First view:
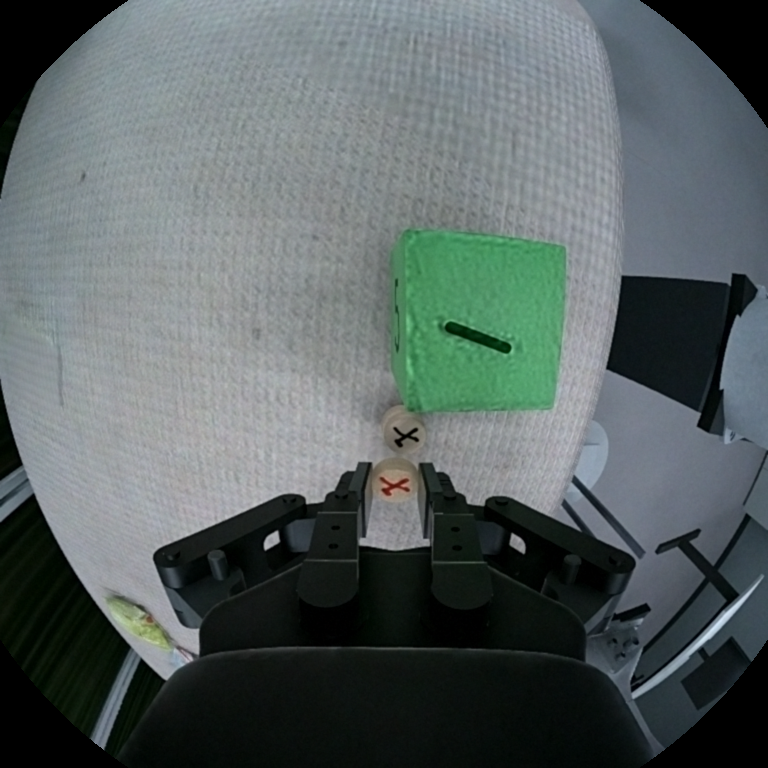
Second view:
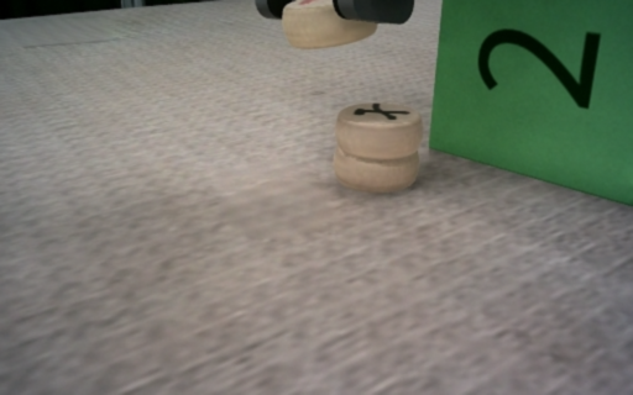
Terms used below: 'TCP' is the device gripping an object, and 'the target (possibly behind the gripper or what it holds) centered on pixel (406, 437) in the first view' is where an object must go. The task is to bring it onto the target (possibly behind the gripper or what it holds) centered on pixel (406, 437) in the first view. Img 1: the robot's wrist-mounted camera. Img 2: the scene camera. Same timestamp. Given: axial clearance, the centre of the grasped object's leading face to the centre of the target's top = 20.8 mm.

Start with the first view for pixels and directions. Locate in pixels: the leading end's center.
[395, 473]

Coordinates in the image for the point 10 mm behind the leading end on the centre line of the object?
[395, 487]

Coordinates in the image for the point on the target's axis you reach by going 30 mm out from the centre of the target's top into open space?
[412, 465]

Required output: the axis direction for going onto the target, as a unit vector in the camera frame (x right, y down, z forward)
[-0.04, -0.29, 0.96]

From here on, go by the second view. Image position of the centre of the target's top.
[379, 112]

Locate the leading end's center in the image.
[333, 38]

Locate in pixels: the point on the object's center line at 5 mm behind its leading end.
[330, 18]

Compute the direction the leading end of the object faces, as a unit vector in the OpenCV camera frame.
[0.16, 0.89, 0.43]

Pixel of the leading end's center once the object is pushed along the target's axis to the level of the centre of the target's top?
[333, 114]

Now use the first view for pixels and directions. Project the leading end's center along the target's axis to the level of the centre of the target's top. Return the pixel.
[392, 454]

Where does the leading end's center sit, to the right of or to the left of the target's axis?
Left

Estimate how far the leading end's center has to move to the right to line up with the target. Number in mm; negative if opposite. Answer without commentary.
+9.3

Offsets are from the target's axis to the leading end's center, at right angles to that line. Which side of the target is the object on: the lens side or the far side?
the far side

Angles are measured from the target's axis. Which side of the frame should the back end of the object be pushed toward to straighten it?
Right

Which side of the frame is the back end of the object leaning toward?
Left

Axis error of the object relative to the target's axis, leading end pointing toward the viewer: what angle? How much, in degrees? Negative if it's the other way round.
+7

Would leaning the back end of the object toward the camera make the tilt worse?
No

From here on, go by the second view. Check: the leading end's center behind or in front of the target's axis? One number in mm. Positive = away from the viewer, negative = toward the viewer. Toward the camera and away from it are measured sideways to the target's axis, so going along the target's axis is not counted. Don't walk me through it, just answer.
-2.6
